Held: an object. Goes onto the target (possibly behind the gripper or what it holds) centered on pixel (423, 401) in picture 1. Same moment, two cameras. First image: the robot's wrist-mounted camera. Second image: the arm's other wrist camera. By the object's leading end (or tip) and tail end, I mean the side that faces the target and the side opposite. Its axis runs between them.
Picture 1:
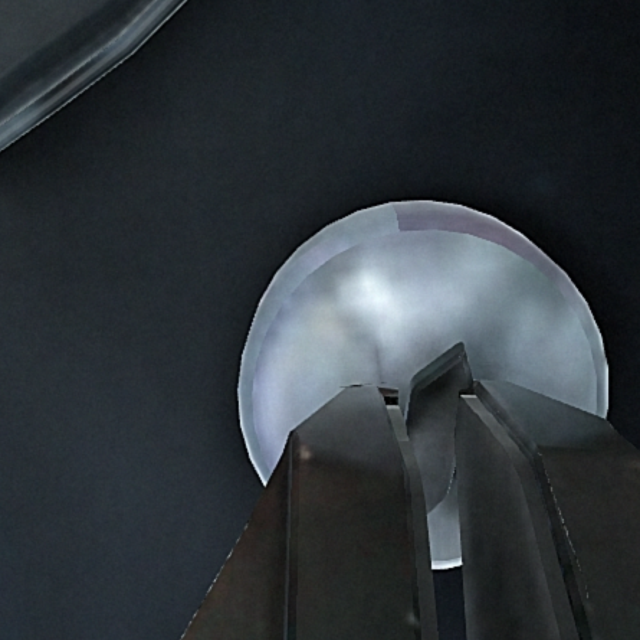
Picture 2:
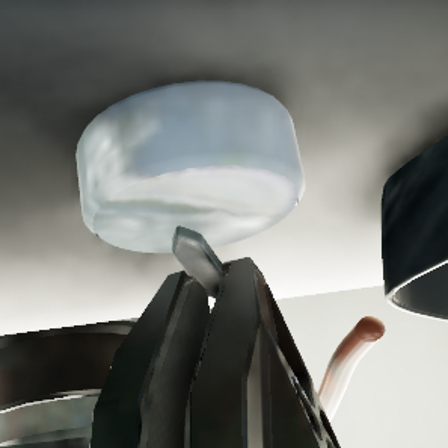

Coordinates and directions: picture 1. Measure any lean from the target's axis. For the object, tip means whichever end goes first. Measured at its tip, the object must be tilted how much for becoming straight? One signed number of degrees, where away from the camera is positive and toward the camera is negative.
+16°
